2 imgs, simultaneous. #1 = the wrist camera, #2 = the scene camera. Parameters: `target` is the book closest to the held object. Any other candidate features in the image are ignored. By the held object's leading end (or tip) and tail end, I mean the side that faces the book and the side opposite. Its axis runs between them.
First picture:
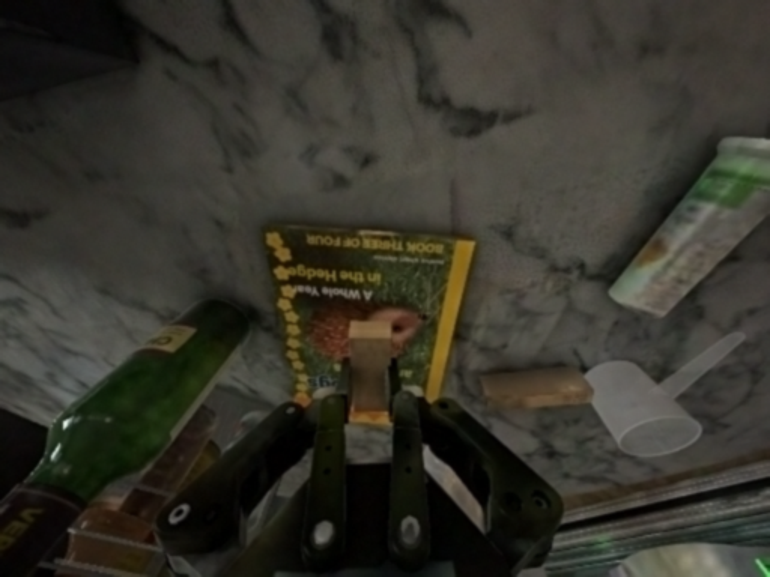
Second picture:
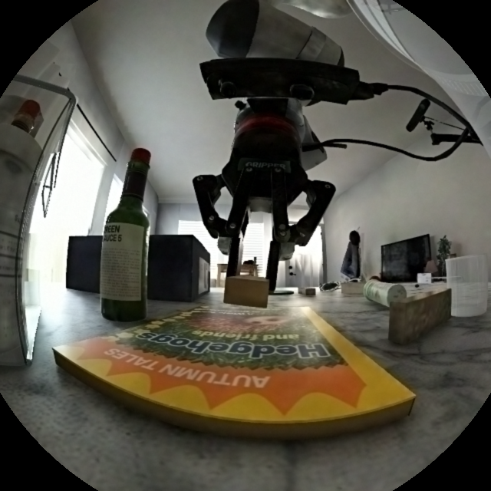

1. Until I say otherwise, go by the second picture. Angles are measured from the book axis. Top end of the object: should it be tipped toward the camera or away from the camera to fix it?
away
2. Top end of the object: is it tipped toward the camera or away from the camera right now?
toward
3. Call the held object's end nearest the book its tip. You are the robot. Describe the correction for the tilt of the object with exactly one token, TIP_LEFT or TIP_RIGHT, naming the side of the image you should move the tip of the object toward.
TIP_RIGHT
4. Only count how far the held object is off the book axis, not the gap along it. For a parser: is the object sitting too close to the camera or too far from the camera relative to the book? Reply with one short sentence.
It is too far from the camera.
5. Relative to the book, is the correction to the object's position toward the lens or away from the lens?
Toward the lens
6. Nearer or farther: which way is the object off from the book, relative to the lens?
Farther
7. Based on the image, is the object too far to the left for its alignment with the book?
No
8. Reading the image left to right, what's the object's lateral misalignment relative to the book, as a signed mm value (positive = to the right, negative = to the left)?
+7.8 mm
